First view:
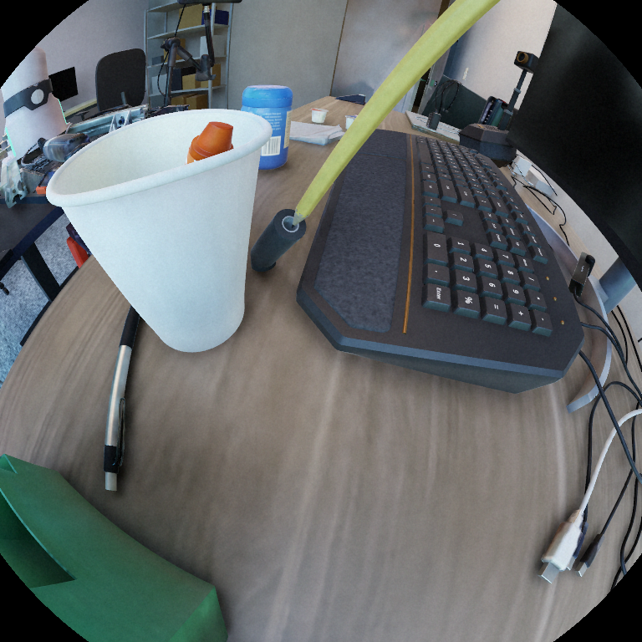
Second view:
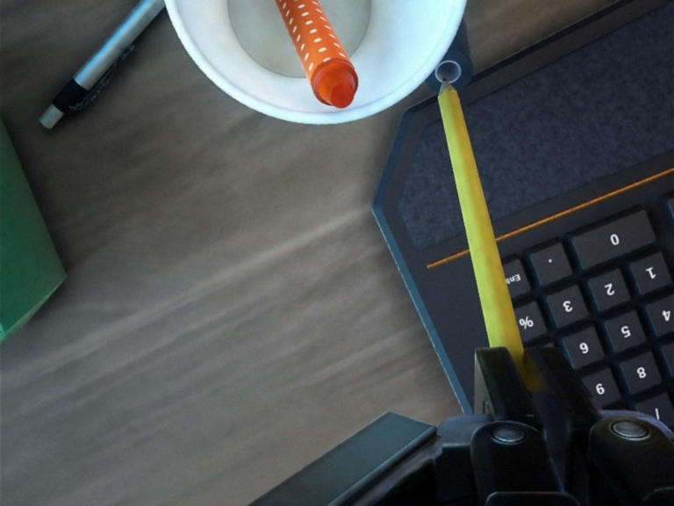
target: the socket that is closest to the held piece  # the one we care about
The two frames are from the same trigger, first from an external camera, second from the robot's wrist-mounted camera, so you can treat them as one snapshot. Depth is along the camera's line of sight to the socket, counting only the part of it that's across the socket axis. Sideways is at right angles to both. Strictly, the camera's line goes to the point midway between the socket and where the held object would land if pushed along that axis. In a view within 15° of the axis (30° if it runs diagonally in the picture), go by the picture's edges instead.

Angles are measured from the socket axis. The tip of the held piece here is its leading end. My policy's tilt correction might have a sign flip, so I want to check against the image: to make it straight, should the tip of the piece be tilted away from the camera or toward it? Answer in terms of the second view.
The tip should be tilted toward the camera.
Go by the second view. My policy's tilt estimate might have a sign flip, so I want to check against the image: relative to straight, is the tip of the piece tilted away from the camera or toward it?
The tip is tilted away from the camera.
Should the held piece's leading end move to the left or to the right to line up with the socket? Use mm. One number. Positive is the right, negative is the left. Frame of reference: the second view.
1.8
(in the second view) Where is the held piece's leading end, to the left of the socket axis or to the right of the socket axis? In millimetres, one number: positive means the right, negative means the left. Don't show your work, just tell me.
-1.8
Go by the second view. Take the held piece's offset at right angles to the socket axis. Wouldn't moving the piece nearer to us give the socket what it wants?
Yes
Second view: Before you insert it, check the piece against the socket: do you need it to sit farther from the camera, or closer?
Closer
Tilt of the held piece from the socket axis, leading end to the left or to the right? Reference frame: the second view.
left
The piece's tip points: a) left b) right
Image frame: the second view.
a
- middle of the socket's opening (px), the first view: (290, 224)
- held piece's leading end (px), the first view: (292, 227)
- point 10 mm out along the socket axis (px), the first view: (298, 215)
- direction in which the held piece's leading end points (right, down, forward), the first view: [-0.41, 0.21, 0.89]
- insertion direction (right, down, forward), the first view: [-0.47, 0.11, 0.88]
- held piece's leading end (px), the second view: (443, 78)
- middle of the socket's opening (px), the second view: (448, 72)
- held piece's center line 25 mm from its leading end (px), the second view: (451, 109)
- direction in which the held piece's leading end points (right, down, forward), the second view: [0.01, -0.61, 0.80]
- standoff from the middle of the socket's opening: 0.9 mm
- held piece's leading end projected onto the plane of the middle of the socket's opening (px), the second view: (443, 77)
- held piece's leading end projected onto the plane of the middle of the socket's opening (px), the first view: (291, 228)
